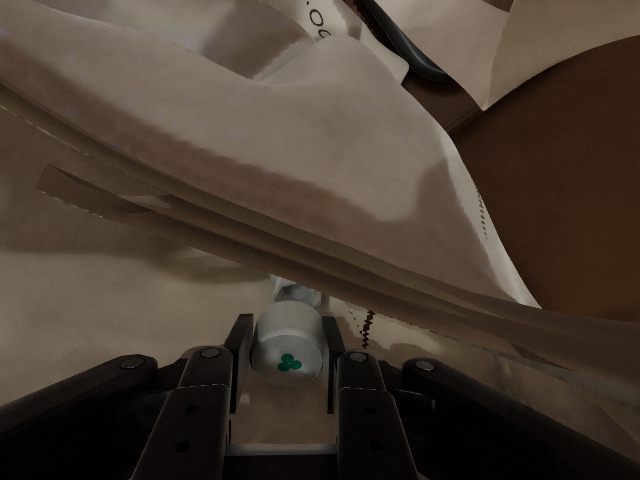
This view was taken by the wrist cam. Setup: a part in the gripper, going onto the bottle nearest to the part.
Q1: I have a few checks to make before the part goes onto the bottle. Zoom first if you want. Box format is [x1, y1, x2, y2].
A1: [200, 270, 350, 420]
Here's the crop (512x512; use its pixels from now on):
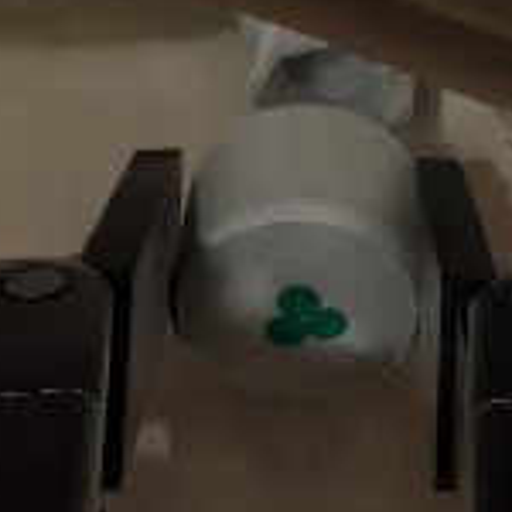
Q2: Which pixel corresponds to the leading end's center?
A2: (307, 198)
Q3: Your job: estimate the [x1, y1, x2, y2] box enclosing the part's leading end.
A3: [191, 104, 422, 283]
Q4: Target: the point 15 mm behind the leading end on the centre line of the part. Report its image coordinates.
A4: (300, 286)
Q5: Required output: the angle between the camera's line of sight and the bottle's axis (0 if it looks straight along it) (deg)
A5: 38.8 deg
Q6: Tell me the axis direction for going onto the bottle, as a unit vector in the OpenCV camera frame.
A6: [0.04, -0.45, 0.89]
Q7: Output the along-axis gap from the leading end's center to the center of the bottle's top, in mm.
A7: 19.3 mm
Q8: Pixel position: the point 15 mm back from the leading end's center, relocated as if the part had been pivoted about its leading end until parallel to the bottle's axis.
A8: (290, 289)
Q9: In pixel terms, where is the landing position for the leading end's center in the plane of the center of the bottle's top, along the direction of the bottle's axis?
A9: (324, 105)
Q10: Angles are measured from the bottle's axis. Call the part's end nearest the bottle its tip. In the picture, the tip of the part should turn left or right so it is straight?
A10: right
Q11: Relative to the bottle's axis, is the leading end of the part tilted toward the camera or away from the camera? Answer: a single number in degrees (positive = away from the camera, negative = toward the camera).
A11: 2.2
